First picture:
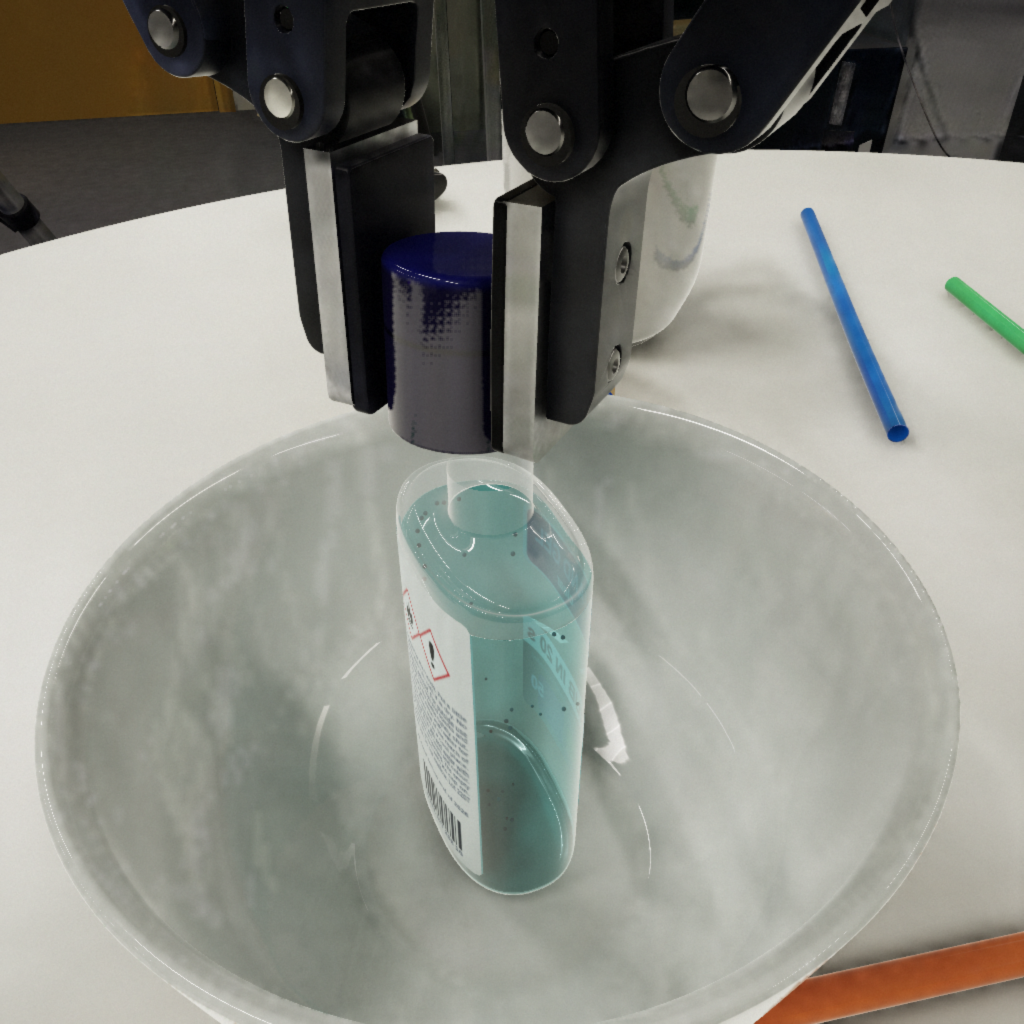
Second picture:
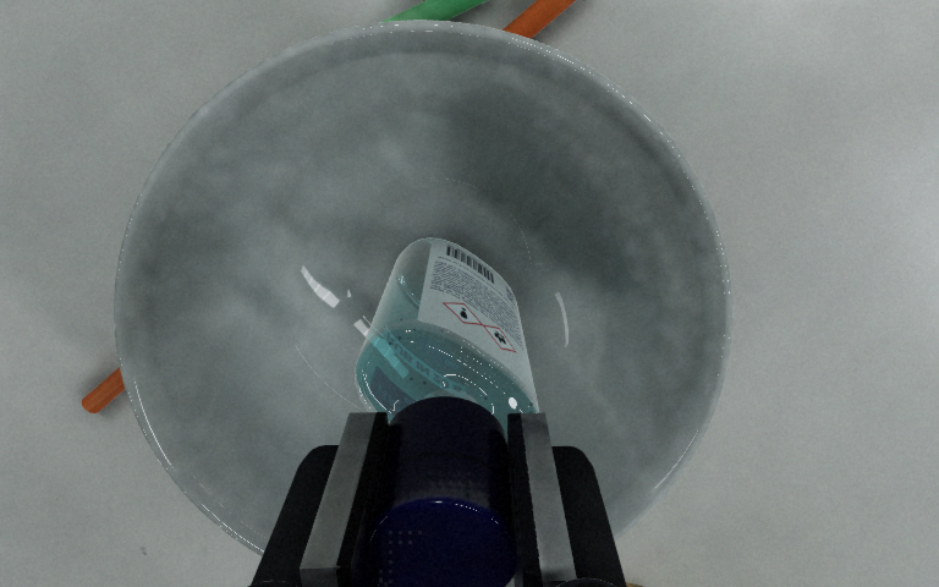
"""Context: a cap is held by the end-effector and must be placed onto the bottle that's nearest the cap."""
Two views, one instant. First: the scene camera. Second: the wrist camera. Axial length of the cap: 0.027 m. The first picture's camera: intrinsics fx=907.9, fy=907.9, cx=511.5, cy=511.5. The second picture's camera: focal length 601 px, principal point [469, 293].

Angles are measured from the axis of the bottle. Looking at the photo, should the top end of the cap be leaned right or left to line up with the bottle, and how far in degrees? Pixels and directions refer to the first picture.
Left, 3.0°
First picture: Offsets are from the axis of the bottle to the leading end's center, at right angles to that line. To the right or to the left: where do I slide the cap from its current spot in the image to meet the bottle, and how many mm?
To the right, 3.7 mm
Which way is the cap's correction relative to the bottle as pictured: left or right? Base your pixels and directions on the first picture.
Right
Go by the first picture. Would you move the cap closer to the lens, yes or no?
No
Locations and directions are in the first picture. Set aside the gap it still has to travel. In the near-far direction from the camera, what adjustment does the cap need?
Move it farther from the camera.
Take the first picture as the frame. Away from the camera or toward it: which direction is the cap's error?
Toward the camera.
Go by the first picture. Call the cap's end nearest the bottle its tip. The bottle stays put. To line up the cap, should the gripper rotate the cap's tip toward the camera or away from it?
Rotate the tip 5.4° away from the camera.
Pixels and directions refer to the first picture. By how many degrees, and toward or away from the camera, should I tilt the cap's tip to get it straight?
5.4 degrees, away from the camera.
